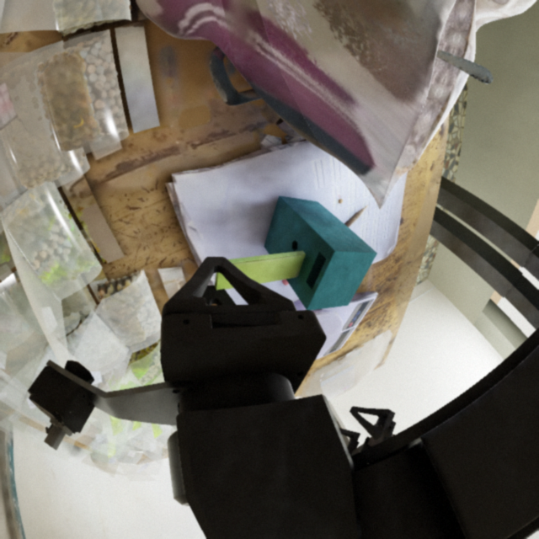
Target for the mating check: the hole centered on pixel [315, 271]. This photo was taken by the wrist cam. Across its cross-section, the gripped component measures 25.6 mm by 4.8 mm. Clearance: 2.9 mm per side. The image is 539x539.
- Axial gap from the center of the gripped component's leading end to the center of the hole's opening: 2.2 mm
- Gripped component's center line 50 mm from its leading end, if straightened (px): [247, 264]
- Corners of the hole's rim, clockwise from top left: [319, 251], [326, 259], [311, 289], [305, 281]
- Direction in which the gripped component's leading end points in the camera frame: [0.87, -0.13, 0.48]
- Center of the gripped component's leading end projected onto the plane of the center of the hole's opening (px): [302, 264]
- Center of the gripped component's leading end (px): [300, 264]

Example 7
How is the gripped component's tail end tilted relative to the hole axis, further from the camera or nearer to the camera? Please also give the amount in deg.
Nearer, 1°

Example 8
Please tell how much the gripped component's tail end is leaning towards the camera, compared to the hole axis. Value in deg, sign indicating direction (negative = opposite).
1

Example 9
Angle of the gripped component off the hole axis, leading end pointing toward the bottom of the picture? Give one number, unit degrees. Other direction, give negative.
-7

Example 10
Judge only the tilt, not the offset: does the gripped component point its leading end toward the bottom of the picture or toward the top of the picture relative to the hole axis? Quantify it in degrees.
Up, 7°
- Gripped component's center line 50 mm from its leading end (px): [248, 271]

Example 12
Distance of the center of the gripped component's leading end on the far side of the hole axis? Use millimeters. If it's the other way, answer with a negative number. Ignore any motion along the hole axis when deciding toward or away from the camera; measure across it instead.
19.1

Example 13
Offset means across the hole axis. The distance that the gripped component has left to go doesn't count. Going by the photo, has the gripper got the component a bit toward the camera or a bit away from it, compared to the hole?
A bit away from the camera, 19.1 mm.
